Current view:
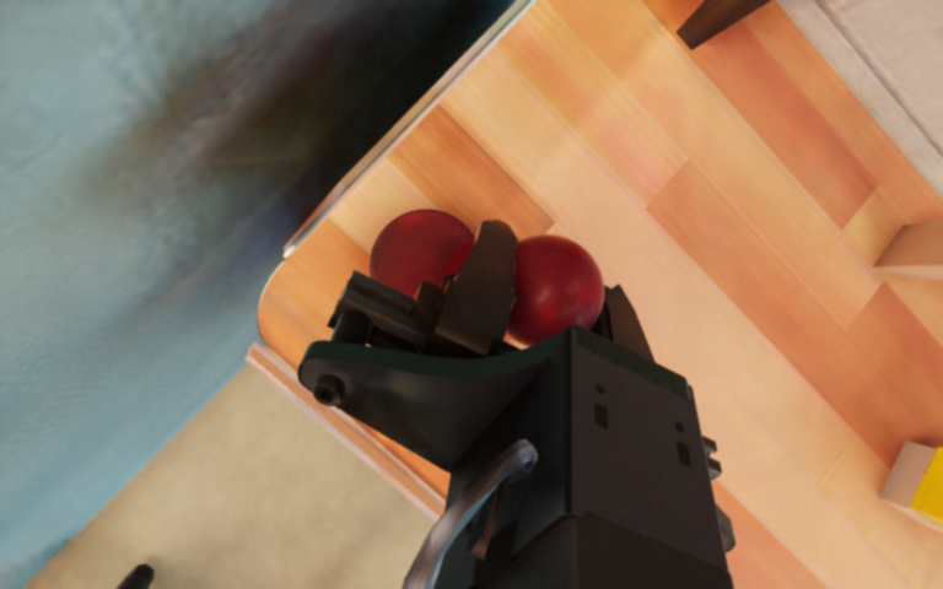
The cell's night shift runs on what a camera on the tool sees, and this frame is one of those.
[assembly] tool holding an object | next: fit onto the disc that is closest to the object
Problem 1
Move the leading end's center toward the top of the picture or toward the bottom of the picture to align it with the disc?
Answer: up

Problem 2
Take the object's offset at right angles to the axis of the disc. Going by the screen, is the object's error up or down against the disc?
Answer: The error is down on the screen.

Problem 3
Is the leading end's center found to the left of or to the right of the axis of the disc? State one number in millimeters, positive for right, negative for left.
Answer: +22.9

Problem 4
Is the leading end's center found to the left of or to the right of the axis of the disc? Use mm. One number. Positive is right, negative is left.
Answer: +22.9

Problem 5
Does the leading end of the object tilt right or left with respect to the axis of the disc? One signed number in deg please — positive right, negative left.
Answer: 0

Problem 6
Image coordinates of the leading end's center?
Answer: [492, 290]

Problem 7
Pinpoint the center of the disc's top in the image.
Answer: [428, 266]

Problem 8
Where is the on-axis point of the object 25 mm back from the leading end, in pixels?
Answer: [513, 291]

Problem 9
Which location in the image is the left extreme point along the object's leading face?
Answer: [438, 290]

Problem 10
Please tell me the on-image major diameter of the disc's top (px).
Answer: 116 px

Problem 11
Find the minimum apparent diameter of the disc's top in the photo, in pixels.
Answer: 113 px

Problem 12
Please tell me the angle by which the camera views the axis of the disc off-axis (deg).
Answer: 10 degrees

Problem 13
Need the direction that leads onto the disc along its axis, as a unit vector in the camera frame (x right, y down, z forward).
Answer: [-0.23, -0.02, 0.97]

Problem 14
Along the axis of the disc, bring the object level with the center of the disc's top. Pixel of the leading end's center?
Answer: [492, 290]
